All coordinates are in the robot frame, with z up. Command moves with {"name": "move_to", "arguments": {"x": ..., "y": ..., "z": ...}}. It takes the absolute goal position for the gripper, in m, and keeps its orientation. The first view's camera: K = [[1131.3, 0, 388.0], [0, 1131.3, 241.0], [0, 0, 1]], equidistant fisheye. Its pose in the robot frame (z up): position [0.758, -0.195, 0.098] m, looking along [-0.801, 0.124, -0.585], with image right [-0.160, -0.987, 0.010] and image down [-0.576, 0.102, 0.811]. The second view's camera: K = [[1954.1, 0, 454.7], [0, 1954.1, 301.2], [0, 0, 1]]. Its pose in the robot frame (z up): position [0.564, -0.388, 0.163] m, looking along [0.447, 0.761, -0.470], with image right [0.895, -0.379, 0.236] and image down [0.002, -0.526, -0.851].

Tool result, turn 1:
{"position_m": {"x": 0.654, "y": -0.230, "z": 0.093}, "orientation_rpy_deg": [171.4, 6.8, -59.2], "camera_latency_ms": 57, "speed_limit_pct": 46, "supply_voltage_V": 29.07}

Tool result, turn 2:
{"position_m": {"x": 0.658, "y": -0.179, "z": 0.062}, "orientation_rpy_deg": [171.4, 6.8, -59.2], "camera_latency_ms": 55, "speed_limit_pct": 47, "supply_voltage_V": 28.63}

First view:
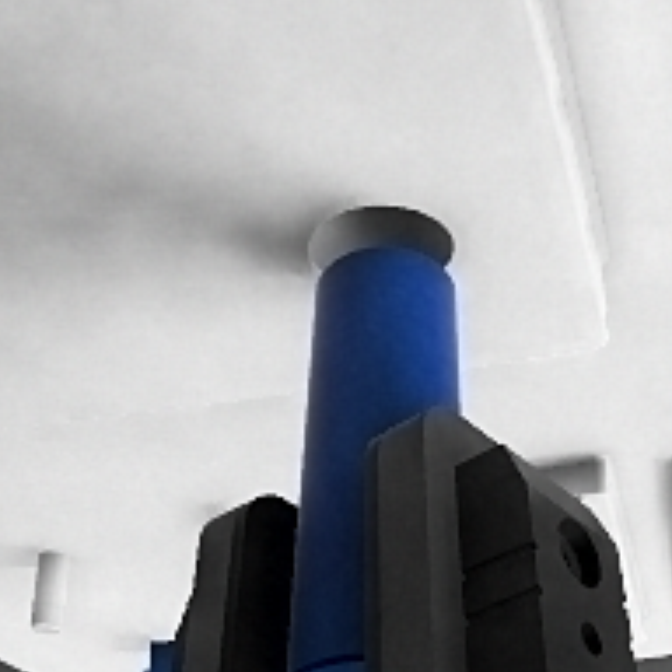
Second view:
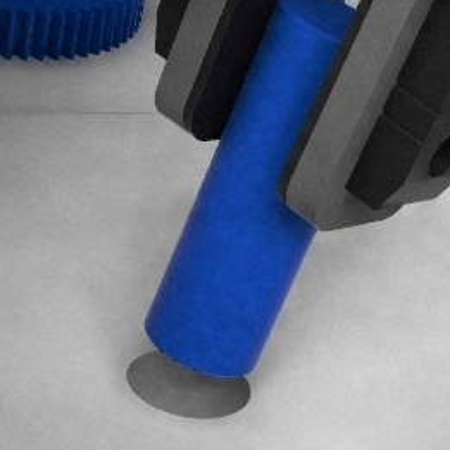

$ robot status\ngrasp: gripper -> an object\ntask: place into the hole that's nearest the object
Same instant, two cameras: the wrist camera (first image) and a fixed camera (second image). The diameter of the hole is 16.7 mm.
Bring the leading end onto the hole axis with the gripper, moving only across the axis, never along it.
{"name": "move_to", "arguments": {"x": 0.658, "y": -0.178, "z": 0.062}}
